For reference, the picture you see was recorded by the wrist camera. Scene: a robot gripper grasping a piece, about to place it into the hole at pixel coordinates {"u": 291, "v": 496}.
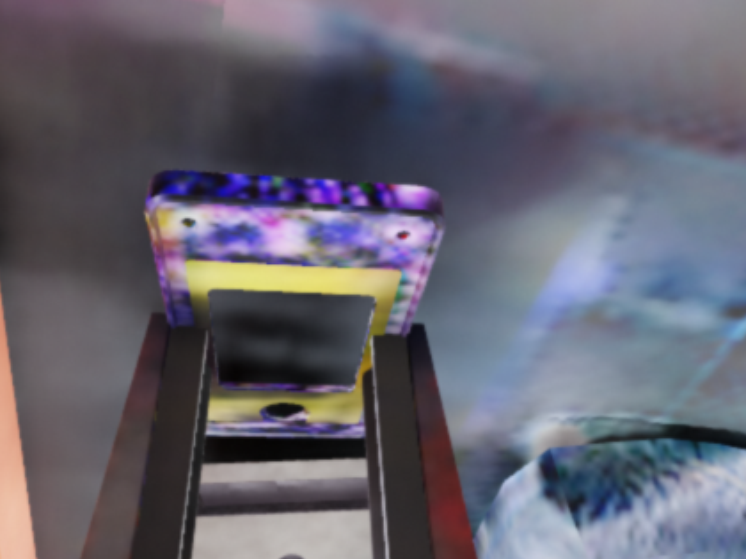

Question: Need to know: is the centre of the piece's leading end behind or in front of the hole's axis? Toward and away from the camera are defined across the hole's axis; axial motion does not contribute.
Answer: behind

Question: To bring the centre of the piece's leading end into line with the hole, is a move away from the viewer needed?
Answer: no

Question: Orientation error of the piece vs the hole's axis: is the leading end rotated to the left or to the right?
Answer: left

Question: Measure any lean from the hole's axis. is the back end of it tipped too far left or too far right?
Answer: right

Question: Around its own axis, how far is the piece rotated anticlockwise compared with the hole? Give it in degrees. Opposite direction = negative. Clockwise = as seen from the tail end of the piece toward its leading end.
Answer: -1

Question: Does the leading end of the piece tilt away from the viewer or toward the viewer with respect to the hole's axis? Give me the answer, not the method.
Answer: away

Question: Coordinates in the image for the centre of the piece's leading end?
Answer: [283, 427]

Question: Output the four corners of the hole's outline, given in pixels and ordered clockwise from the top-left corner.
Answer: [193, 484], [386, 477], [389, 507], [191, 516]

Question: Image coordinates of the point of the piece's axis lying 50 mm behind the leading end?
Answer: [288, 344]

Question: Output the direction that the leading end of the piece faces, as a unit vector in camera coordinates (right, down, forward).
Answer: [-0.14, 0.50, 0.85]

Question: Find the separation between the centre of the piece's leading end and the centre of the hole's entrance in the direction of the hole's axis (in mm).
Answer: 2 mm

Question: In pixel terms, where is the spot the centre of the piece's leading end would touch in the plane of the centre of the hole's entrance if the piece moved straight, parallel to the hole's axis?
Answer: [284, 430]

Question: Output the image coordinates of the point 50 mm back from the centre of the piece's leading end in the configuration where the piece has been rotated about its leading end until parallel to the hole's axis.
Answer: [273, 340]

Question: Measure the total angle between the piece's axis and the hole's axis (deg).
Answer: 4°
